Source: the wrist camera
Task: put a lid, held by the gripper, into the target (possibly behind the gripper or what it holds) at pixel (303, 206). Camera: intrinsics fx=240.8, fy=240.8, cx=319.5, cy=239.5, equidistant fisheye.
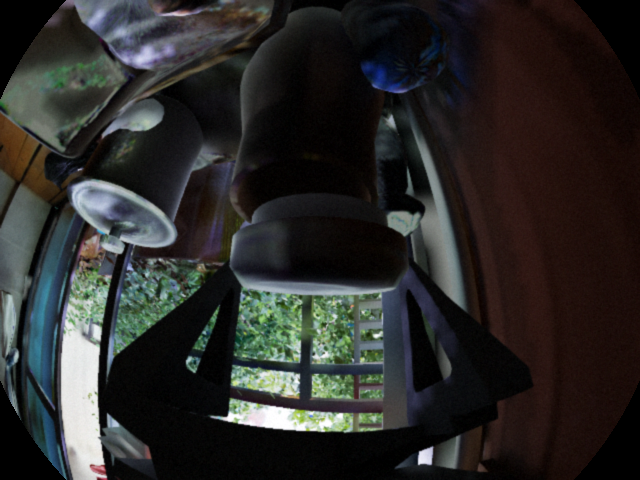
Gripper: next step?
Tilt the lid's rear end 9° toward the viewer, pivoting on its leading end. Move the lid 8.8 mm to the left and 4.7 mm away from the viewer. Then guide it straight in.
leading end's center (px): [319, 224]
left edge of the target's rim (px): [238, 204]
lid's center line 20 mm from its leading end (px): [319, 264]
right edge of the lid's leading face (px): [384, 227]
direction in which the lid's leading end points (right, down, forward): [0.02, -0.96, 0.29]
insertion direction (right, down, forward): [0.02, -0.90, 0.43]
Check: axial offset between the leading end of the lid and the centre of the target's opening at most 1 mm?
no
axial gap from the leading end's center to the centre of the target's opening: 13.4 mm
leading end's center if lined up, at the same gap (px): [302, 228]
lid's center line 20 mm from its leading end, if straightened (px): [318, 263]
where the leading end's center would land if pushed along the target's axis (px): [320, 202]
